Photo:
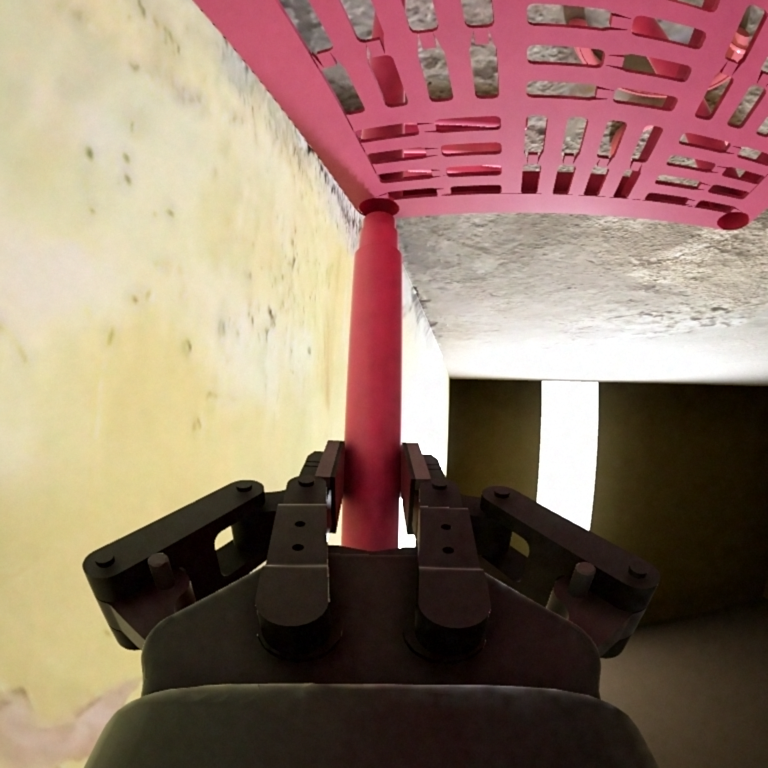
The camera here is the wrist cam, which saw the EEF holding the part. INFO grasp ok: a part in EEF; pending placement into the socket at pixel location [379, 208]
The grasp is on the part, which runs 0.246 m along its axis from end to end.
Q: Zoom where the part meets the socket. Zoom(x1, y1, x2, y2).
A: zoom(300, 150, 510, 360)
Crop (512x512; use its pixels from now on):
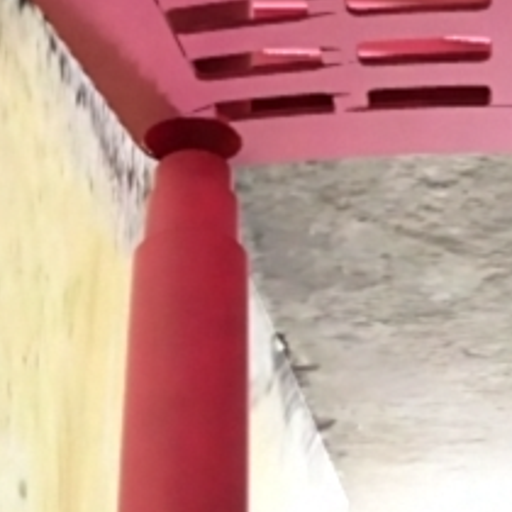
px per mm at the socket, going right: 4.7
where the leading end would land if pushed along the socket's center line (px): [193, 165]
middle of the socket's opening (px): [193, 141]
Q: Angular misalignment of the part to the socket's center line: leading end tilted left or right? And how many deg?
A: left, 1°
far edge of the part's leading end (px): [192, 201]
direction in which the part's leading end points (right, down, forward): [0.02, -0.96, 0.29]
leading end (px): [193, 176]
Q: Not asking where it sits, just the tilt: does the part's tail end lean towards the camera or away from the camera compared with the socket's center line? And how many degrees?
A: towards, 13°
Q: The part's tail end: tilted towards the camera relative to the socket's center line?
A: yes
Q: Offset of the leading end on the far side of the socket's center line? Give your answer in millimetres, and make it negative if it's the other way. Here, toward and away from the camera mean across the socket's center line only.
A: +11.0
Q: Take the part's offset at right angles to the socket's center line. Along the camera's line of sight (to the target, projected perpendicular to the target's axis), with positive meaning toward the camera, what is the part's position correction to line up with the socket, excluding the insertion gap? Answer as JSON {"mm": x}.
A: {"mm": 11.0}
